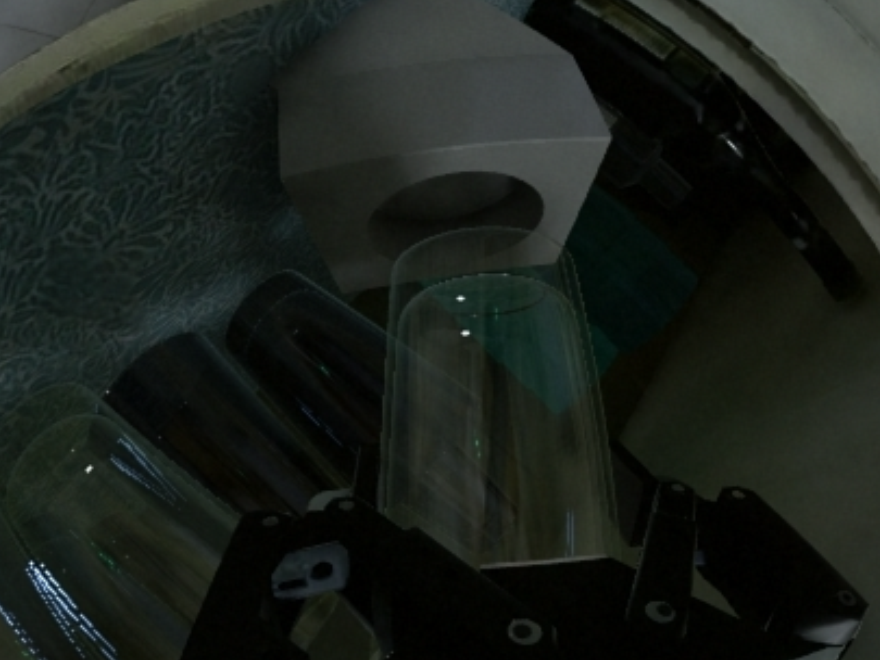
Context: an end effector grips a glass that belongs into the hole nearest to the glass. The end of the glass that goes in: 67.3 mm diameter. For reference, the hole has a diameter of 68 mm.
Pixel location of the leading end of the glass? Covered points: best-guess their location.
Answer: (482,263)

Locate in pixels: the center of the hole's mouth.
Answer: (456,225)

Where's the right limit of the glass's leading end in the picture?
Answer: (567,258)

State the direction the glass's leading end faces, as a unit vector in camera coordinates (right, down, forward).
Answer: [-0.04, -1.00, 0.07]

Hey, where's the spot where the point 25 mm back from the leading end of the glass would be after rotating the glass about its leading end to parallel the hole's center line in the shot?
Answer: (495,329)

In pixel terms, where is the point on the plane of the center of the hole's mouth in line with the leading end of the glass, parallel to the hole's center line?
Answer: (470,214)

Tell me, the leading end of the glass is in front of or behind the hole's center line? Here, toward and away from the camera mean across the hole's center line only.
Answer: In front

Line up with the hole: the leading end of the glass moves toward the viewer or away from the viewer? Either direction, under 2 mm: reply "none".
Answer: Away

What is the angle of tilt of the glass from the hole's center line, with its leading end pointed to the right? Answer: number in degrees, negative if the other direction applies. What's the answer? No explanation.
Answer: +7
